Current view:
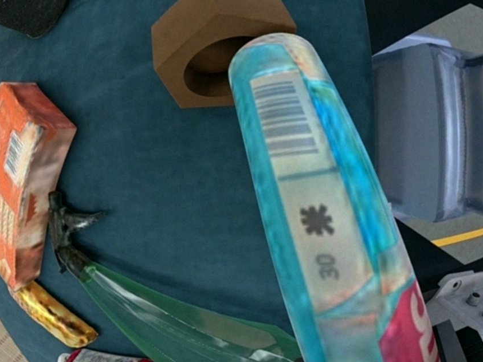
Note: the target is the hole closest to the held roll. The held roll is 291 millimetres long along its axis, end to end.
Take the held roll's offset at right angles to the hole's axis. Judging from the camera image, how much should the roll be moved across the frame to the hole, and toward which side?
20.8 mm toward the left

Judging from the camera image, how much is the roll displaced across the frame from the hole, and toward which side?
20.8 mm toward the right

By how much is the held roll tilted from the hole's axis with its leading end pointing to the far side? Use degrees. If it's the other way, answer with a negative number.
12.6

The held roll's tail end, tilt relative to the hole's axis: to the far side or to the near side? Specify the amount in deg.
Near side, 12.6 deg

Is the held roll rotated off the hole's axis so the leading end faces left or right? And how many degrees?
Right, 3.5 deg

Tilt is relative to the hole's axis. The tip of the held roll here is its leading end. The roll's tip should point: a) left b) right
a
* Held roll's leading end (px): [273, 66]
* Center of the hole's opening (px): [231, 70]
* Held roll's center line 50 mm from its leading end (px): [302, 147]
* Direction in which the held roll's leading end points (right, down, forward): [-0.27, -0.85, 0.45]
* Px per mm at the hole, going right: 1.9
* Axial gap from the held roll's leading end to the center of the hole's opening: 6.2 mm
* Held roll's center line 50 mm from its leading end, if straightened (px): [310, 154]
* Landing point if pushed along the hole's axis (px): [269, 57]
